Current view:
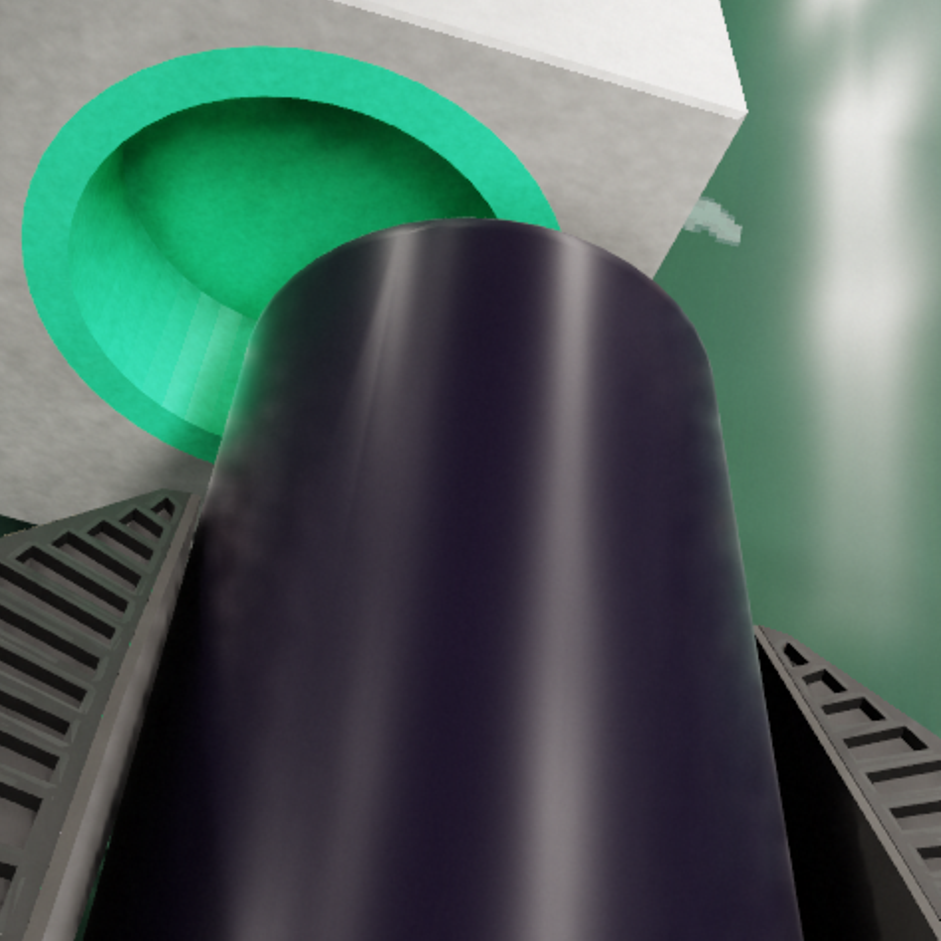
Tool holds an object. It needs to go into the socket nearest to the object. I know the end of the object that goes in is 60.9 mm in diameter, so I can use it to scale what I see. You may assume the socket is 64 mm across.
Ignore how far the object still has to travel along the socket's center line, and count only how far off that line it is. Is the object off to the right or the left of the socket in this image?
The right
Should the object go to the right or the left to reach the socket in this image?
The left
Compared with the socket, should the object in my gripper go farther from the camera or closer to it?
It should go closer to the camera.
